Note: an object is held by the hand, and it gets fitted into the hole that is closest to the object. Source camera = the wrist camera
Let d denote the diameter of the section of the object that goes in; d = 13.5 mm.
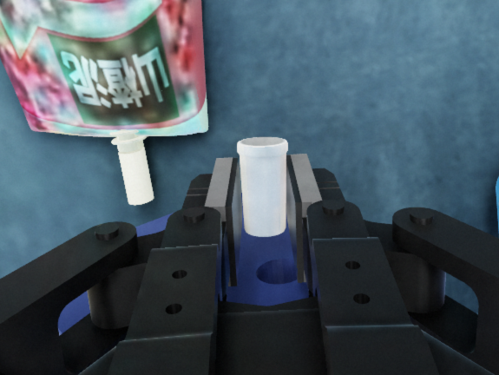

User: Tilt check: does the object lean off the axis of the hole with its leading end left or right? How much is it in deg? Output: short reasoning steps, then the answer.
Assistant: Leading end at (265, 229)
20 mm back along its center line: (263, 166)
If it were straight, that would be at (258, 167)
The difference has a component of 4.9 px right
At about 3.35 px/mm, that's 4.9 / 3.35 = 1.5 mm
Its back end leans asin(1.5 / 20) = 4° that way, so its leading end points left
Answer: 4° left

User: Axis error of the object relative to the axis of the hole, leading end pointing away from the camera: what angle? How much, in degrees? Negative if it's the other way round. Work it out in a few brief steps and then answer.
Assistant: If it were straight, the object would be seen about 65° from end-on
It's seen about 69° from end-on
Its back end leans 69 - 65 = 4° farther from the camera, so its leading end points closer to the camera
Answer: -4

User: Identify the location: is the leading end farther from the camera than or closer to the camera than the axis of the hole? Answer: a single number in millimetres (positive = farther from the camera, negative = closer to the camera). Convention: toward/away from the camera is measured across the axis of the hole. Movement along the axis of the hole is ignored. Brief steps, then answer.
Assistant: Leading end at (265, 229), hole at (280, 270)
Gap along the axis ≈ 14.8 mm
Pushed straight in, it lands at (270, 273)
Its miss has a component of 1.6 px closer to the camera
Scale that way ≈ 1.65 px/mm
Offset = 1.6 / 1.65 = 1.0 mm
Answer: -1.0

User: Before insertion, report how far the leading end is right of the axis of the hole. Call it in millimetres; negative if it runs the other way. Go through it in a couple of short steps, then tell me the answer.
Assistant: Leading end at (265, 229), hole at (280, 270)
Gap along the axis ≈ 14.8 mm
Pushed straight in, it lands at (270, 273)
Its miss has a component of 10.5 px left
Scale that way ≈ 3.2 px/mm
Offset = 10.5 / 3.2 = 3.3 mm
Answer: -3.3

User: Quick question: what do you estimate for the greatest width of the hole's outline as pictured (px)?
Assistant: 49

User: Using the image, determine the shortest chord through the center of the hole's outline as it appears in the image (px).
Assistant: 25

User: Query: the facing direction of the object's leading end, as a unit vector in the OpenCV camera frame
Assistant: [0.03, 0.99, 0.15]

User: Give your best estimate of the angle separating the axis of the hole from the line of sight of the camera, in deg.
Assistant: 61
